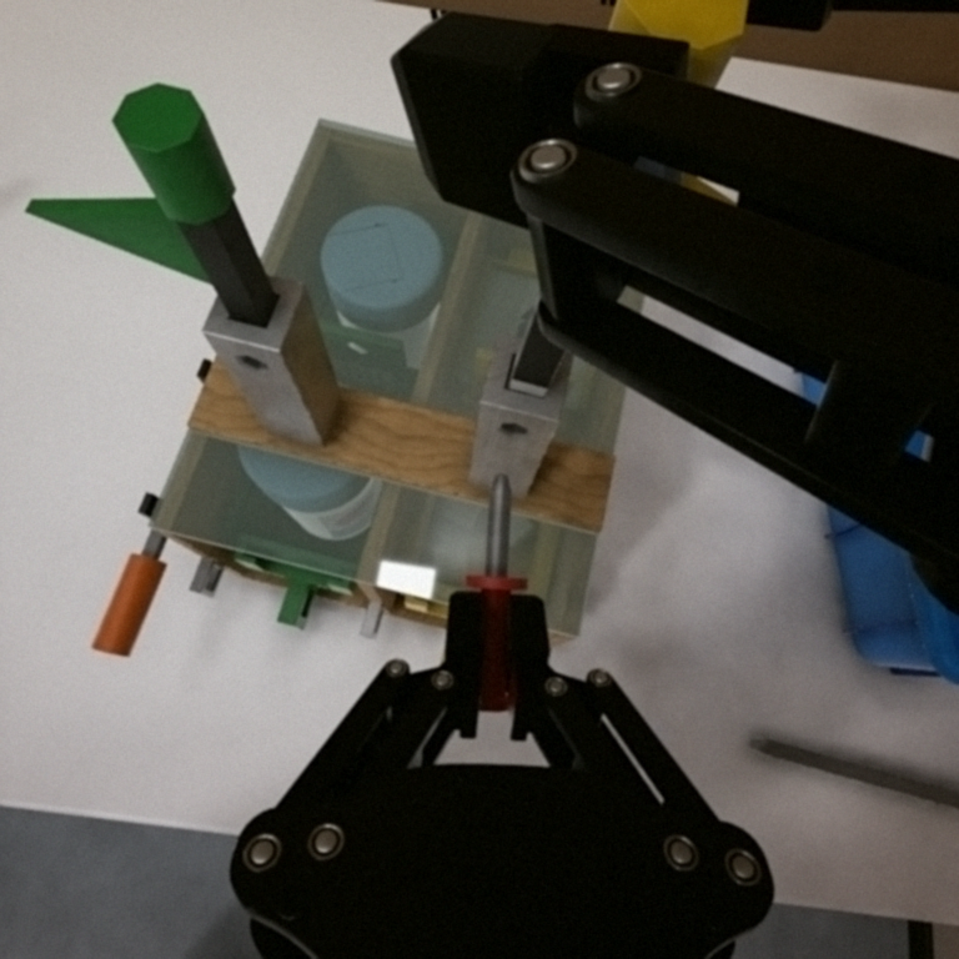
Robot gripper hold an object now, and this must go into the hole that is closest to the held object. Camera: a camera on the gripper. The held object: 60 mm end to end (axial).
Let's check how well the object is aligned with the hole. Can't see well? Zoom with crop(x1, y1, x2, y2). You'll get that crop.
crop(430, 380, 670, 620)
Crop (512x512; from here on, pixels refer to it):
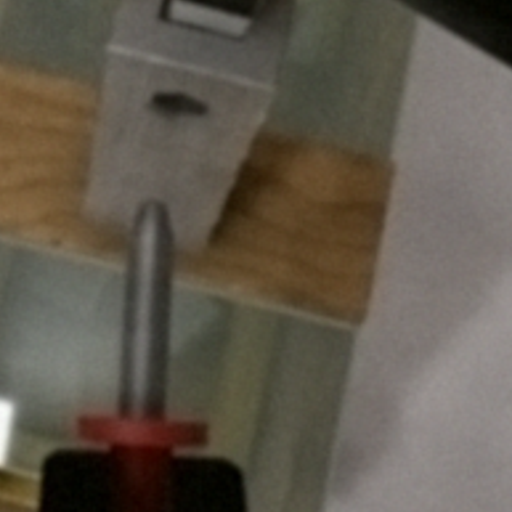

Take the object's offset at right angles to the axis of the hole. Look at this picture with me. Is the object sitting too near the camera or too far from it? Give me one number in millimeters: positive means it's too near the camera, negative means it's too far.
-8.7 mm

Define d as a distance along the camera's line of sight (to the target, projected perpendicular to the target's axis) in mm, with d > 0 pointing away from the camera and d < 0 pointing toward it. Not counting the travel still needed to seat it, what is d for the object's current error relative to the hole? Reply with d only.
8.7

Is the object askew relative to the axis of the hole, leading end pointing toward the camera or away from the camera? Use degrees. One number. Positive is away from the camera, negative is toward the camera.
-10

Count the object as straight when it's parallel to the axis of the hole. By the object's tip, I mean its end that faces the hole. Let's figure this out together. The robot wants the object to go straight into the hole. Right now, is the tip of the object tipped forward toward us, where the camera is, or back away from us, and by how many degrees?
Forward toward us, 10 degrees.

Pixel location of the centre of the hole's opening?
[179, 107]

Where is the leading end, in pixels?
[153, 201]

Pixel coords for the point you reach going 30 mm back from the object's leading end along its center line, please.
[139, 443]

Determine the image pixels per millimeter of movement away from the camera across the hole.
3.2

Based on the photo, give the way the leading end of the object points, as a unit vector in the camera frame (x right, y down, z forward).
[0.06, -0.99, 0.14]

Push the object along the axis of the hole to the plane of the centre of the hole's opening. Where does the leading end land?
[170, 132]

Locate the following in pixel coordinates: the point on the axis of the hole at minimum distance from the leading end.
[161, 179]
